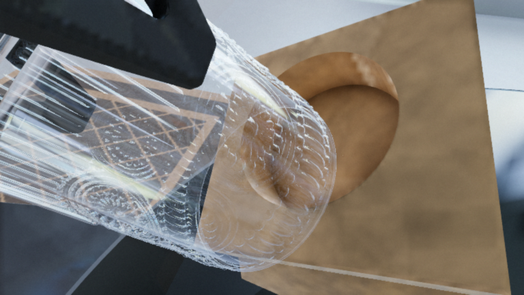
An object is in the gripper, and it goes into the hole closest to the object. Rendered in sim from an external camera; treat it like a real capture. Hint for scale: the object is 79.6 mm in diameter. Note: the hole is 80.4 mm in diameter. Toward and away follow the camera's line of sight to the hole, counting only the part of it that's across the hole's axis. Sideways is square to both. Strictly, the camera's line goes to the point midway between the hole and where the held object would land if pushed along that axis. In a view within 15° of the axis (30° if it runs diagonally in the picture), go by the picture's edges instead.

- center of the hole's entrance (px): (307, 123)
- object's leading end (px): (256, 179)
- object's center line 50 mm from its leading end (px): (164, 125)
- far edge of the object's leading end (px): (221, 144)
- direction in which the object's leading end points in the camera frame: [0.62, 0.43, 0.65]
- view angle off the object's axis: 47°
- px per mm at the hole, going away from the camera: 1.6
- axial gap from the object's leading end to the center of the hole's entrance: 7.5 mm
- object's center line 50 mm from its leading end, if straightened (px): (168, 130)
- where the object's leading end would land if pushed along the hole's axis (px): (266, 184)
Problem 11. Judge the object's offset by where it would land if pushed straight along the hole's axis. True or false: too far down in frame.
True
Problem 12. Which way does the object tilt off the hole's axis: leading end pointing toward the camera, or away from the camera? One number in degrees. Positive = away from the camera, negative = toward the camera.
-5
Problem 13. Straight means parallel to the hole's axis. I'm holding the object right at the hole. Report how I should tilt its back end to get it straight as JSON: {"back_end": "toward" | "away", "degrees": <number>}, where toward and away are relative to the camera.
{"back_end": "toward", "degrees": 5}
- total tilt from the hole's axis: 5°
